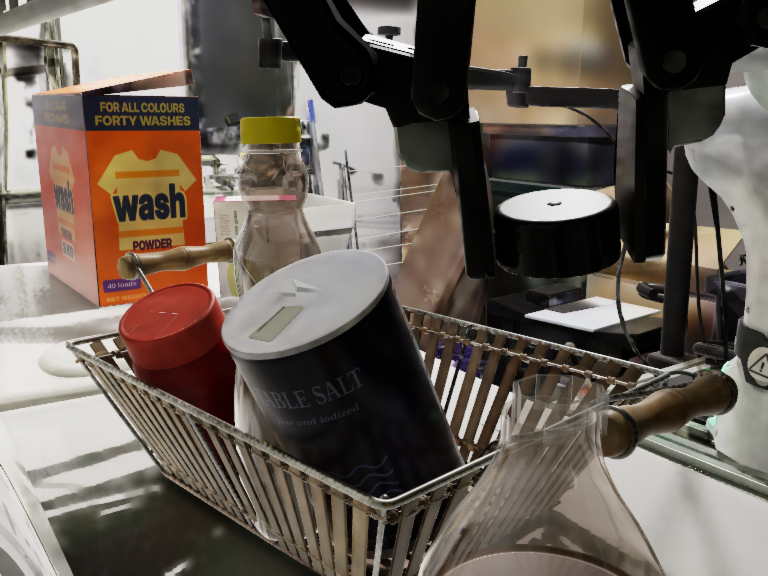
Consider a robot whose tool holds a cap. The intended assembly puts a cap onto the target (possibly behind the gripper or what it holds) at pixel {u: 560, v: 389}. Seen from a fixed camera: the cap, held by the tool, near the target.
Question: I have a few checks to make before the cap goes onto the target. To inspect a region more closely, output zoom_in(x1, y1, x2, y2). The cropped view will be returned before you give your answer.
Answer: zoom_in(450, 160, 740, 450)
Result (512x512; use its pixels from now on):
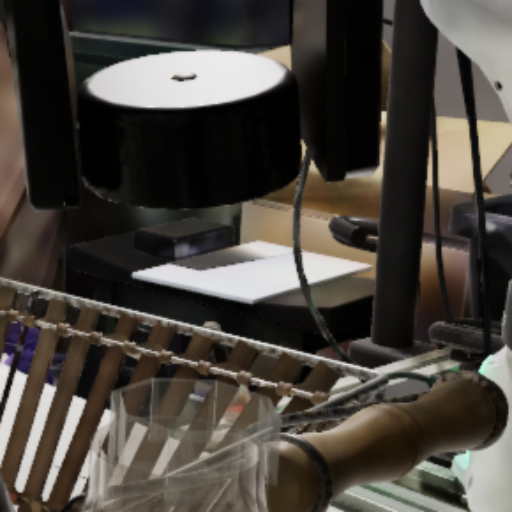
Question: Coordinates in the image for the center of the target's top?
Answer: (194, 404)
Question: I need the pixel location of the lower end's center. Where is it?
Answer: (190, 170)
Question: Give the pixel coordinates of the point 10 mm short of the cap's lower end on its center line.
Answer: (187, 100)
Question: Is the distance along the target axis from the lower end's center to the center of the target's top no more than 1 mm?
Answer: no
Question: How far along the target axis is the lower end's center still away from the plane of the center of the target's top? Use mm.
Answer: 35 mm
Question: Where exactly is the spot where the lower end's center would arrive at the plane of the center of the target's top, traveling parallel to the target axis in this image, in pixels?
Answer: (177, 409)
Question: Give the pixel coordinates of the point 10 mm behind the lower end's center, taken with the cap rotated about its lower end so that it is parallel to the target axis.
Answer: (194, 97)
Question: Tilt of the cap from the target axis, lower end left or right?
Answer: right
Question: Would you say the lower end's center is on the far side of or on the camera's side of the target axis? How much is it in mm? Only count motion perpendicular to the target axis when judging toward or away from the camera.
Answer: camera's side, 2 mm
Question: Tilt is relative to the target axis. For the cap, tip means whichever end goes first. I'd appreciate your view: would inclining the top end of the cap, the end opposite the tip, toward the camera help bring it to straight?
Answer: No
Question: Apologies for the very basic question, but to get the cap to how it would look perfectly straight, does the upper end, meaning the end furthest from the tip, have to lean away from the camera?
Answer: Yes
